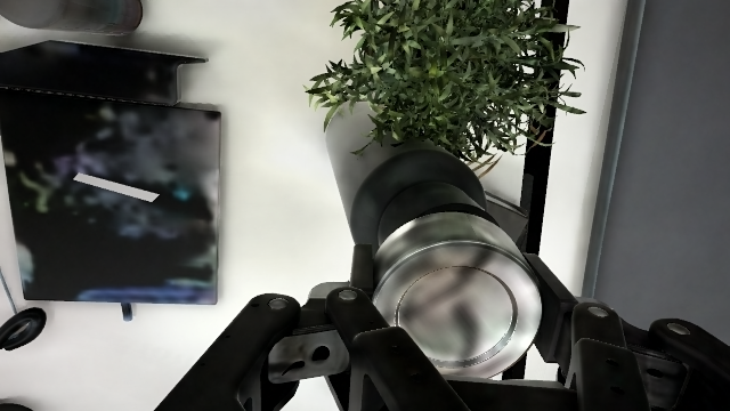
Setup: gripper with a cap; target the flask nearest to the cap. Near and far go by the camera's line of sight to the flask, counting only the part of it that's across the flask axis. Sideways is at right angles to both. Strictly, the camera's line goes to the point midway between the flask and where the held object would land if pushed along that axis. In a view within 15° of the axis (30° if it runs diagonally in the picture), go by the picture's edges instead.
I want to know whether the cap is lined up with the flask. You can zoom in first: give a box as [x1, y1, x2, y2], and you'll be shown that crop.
[360, 121, 650, 411]
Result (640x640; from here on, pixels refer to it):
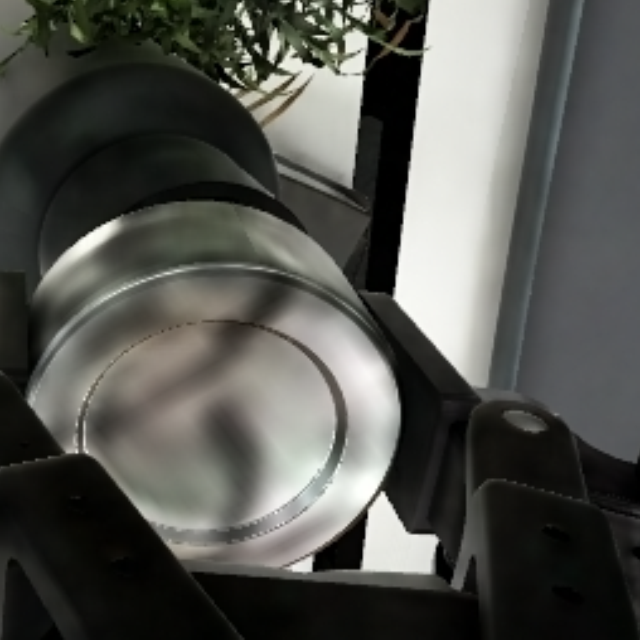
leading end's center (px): [187, 355]
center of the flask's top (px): [196, 305]
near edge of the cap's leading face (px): [98, 225]
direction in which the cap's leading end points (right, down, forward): [0.02, -0.37, 0.93]
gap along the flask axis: 17.4 mm
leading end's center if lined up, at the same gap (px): [230, 352]
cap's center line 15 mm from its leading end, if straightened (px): [218, 404]
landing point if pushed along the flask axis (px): [157, 308]

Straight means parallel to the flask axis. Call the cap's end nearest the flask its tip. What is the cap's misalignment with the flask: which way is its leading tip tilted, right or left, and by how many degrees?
Right, 9 degrees
